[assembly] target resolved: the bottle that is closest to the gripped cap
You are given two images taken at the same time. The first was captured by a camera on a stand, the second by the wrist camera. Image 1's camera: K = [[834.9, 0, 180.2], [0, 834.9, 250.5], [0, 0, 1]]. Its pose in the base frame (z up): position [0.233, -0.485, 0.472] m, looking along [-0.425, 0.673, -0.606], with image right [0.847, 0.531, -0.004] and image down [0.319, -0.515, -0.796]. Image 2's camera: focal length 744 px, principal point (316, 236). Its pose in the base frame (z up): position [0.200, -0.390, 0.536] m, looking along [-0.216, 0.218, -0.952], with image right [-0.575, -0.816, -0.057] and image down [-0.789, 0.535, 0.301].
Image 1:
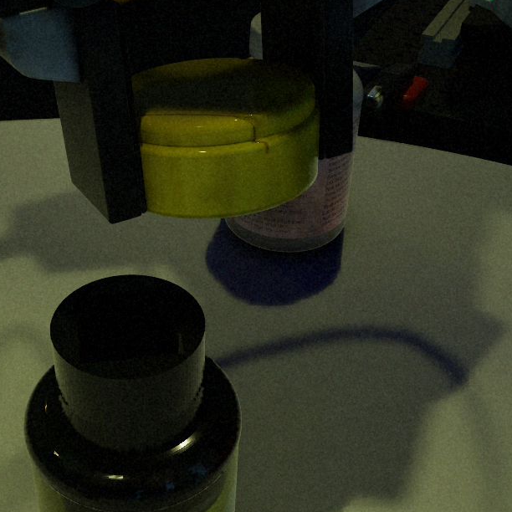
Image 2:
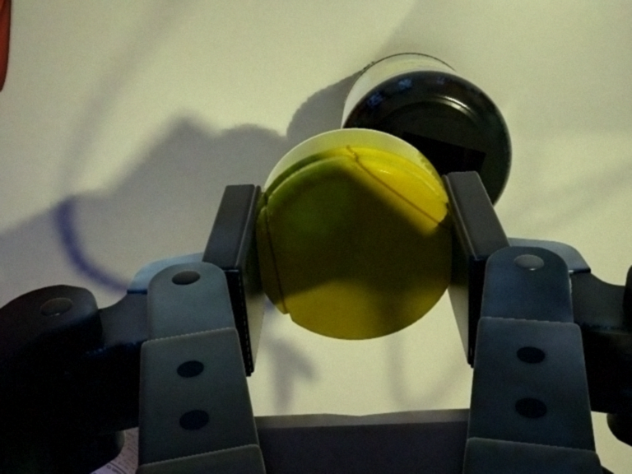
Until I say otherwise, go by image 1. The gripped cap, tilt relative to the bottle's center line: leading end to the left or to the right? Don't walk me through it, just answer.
right
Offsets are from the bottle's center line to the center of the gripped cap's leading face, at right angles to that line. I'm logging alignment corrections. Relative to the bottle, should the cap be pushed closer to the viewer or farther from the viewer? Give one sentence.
It should be pushed closer to the viewer.
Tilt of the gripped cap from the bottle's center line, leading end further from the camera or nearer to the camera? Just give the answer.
nearer
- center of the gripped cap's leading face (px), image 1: (214, 172)
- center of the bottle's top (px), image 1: (127, 323)
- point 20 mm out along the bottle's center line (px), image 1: (123, 246)
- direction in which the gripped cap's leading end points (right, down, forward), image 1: [0.08, 0.87, 0.48]
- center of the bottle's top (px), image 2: (432, 183)
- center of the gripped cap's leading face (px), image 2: (353, 218)
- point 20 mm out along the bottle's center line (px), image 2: (441, 203)
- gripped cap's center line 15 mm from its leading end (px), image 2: (354, 252)
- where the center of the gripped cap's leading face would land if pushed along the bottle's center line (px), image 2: (354, 183)
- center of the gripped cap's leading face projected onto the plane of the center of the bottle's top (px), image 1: (211, 298)
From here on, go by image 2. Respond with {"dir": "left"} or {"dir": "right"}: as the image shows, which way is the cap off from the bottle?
{"dir": "left"}
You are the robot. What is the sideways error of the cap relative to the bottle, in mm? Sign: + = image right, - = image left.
-19 mm
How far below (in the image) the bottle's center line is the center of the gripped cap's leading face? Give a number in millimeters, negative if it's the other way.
0
